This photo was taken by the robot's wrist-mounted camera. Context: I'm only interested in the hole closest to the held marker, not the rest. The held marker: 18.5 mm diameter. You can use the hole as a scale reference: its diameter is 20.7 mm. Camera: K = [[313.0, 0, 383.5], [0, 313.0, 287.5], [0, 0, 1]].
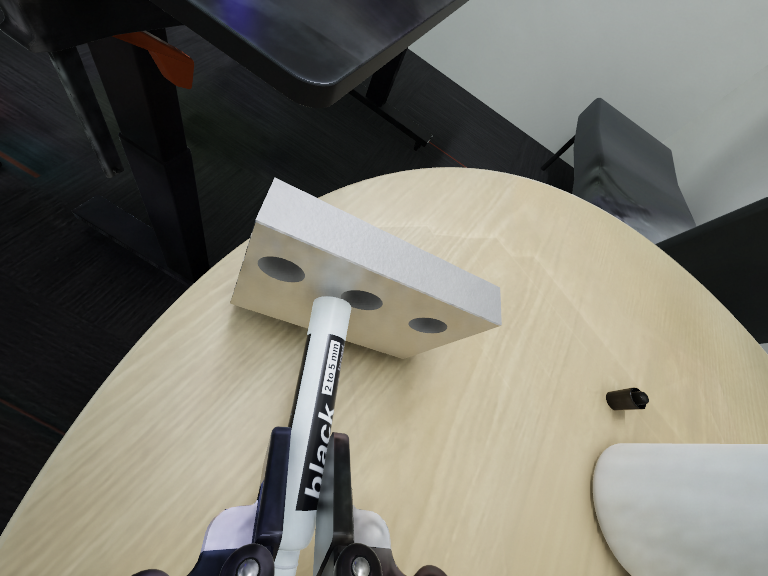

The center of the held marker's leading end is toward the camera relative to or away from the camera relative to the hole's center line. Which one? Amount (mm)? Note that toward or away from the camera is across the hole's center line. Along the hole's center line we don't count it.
away, 3.6 mm
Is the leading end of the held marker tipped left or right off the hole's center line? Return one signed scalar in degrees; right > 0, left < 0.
-3
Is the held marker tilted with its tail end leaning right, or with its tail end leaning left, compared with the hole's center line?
right
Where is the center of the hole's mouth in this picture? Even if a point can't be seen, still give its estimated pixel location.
(361, 300)
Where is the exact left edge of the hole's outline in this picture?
(340, 296)
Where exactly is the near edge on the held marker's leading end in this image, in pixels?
(333, 296)
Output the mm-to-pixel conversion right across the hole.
2.1
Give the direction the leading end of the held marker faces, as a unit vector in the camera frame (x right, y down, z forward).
[0.09, -0.88, 0.47]
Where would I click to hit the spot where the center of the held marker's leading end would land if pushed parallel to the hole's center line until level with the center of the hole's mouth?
(334, 297)
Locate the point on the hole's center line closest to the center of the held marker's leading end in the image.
(360, 307)
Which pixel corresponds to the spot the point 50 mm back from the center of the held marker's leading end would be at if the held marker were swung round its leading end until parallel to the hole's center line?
(305, 412)
